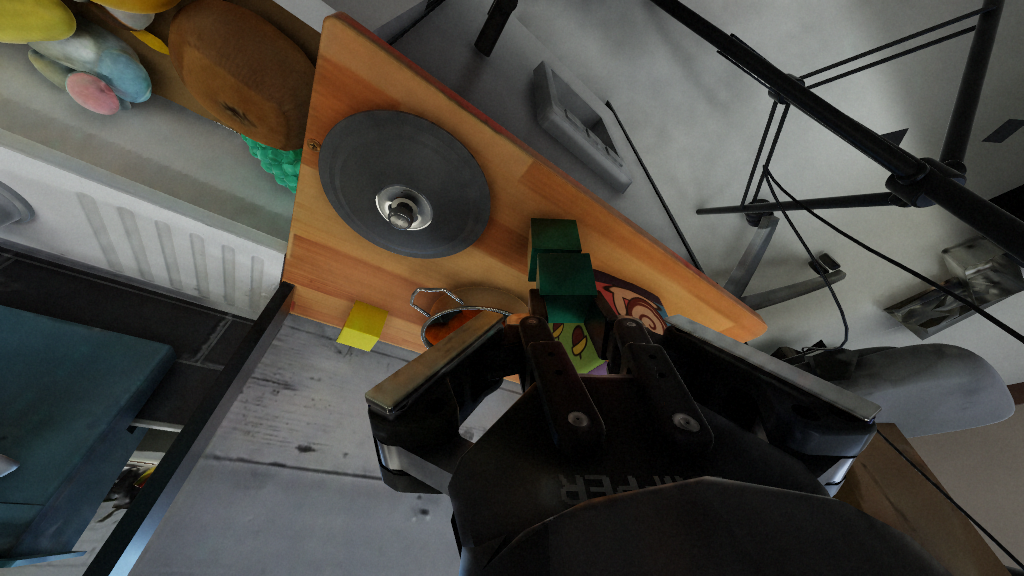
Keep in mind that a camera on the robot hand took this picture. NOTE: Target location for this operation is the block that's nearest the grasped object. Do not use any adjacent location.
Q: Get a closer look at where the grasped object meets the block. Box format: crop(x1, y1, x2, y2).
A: crop(500, 220, 630, 350)
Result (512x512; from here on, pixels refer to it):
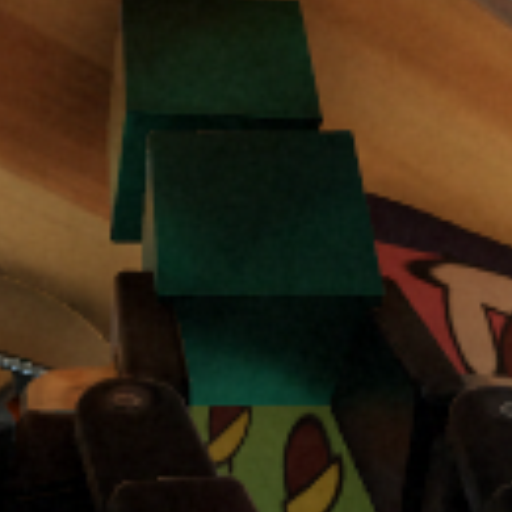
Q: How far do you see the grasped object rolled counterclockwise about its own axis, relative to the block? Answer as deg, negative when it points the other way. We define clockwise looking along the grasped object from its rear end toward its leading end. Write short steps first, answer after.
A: Across its leading end, its midline runs from (144, 194) to (336, 193)
Matched to the block, that would run from (144, 191) to (334, 197)
So it's rolled about 3° counterclockwise
Answer: 3
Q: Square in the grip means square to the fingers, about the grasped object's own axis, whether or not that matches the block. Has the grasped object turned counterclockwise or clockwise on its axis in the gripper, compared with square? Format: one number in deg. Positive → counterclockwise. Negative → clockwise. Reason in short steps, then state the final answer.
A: Across its leading end, its midline runs from (144, 194) to (336, 193)
Square in the fingers, that would run from (144, 193) to (335, 195)
So it's rolled about 2° counterclockwise
Answer: 2
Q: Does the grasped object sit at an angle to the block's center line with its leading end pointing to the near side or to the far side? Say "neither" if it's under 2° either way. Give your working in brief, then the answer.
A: If it were straight, the grasped object would be seen about 46° from end-on
It's seen about 50° from end-on
Its rear end leans 50 - 46 = 4° to the far side, so its leading end points to the near side
Answer: Near side
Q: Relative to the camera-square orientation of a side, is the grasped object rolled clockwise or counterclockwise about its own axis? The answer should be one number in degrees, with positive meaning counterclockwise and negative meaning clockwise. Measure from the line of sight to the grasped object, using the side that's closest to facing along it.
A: -11
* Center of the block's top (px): (210, 185)
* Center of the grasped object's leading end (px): (240, 194)
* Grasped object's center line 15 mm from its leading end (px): (249, 272)
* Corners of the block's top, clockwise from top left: (124, 110), (324, 118), (286, 250), (109, 244)
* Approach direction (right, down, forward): [0.02, -0.76, 0.65]
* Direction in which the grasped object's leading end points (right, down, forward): [0.01, -0.80, 0.60]
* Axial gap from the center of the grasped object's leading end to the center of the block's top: 2.7 mm
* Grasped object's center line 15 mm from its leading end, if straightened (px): (249, 268)
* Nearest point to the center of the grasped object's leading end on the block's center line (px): (212, 197)
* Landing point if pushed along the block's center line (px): (238, 182)
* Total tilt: 4°
